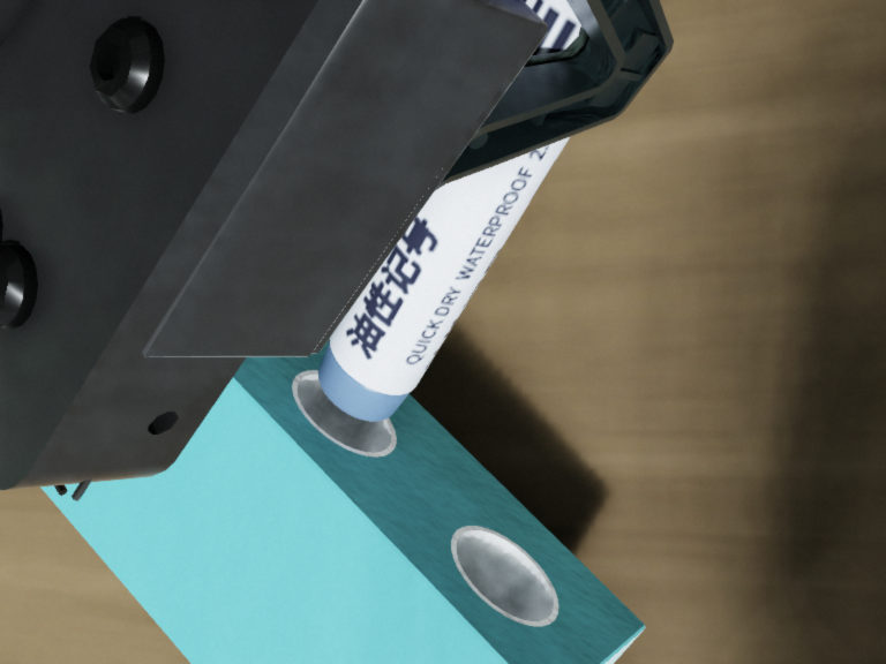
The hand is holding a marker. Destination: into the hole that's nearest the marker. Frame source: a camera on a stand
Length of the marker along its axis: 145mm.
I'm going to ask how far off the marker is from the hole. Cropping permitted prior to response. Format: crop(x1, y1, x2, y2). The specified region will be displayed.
crop(50, 100, 520, 570)
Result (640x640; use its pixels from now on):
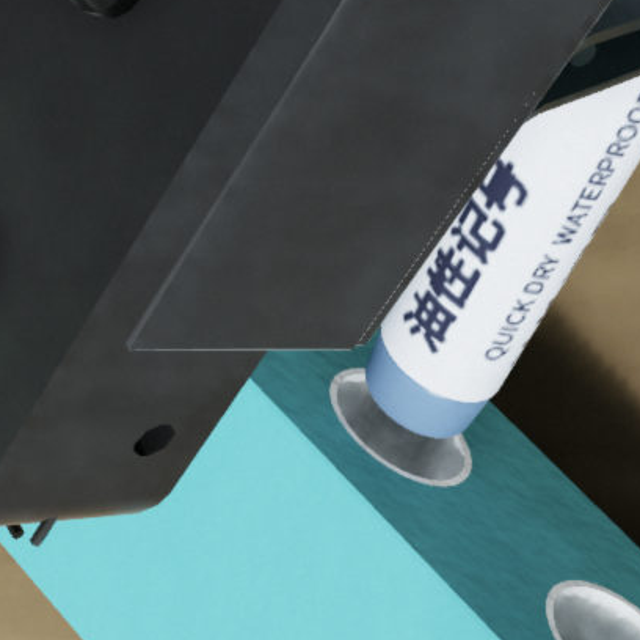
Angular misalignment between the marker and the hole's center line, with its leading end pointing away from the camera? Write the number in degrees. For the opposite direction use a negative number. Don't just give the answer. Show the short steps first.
Leading end at (416, 396)
30 mm back along its center line: (516, 218)
If it were straight, that would be at (539, 211)
The difference has a component of 15.7 px toward the camera
At about 3.29 px/mm, that's 15.7 / 3.29 = 4.8 mm
Its back end leans asin(4.8 / 30) = 9° that way, so its leading end points away from the camera
Final answer: 9
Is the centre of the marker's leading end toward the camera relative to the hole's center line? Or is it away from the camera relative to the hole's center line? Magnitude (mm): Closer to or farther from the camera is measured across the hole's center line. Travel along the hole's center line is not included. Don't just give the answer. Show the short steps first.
Leading end at (416, 396), hole at (401, 425)
Gap along the axis ≈ 3.6 mm
Pushed straight in, it lands at (402, 416)
Its miss has a component of 8.3 px away from the camera
Scale that way ≈ 4.06 px/mm
Offset = 8.3 / 4.06 = 2.0 mm
Final answer: Away, 2.0 mm
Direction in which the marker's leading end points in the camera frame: [-0.42, 0.71, 0.56]
